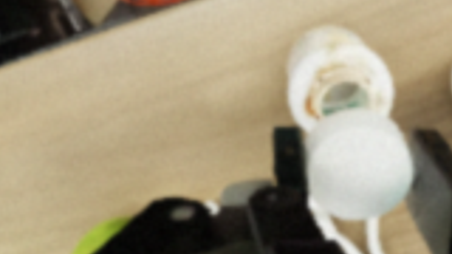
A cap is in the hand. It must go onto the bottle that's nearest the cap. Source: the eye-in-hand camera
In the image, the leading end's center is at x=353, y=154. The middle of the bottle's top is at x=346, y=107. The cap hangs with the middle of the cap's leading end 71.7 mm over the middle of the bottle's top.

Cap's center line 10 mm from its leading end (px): x=358, y=173
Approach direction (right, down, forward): [0.07, -0.20, 0.98]
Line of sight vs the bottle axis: 14°
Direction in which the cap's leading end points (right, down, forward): [0.02, -0.38, 0.93]
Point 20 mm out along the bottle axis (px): x=351, y=120
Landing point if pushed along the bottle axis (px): x=333, y=96
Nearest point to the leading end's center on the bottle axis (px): x=370, y=169
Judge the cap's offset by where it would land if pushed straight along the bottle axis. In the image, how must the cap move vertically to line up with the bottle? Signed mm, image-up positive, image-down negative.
-4 mm
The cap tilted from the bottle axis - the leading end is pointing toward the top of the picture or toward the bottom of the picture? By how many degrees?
11° up
